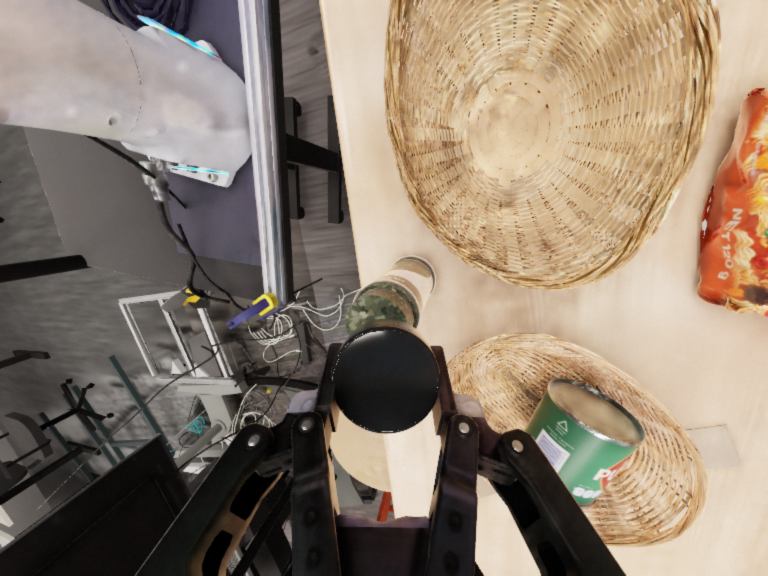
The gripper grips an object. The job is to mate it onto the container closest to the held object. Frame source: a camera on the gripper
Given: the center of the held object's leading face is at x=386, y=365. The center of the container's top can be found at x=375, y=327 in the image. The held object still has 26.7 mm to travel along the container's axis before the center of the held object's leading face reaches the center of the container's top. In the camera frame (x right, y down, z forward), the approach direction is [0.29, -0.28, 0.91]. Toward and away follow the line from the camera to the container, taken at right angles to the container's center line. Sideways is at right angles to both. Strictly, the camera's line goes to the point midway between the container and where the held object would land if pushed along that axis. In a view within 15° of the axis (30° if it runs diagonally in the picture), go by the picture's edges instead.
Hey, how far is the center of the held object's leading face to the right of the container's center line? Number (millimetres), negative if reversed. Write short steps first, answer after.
Leading end at x=386, y=365, container at x=375, y=327
Gap along the axis ≈ 26.7 mm
Pushed straight on, it lands at x=398, y=341
Its miss has a component of 26.8 px right
Scale that way ≈ 1.63 px/mm
Offset = 26.8 / 1.63 = 16.4 mm
Final answer: 16.4

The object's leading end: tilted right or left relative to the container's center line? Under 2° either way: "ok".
Left

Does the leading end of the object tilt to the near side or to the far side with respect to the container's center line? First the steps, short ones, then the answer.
Leading end at x=386, y=365
10 mm back along its center line: x=385, y=373
If it were straight, that would be at x=380, y=377
The difference has a component of 5.4 px to the near side
At about 1.67 px/mm, that's 5.4 / 1.67 = 3.2 mm
Its rear end leans asin(3.2 / 10) = 19° that way, so its leading end points to the far side
Final answer: Far side

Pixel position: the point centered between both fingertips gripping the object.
x=386, y=350

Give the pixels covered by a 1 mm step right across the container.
1.6

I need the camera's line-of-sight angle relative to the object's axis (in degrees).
20

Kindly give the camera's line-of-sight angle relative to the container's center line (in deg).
32
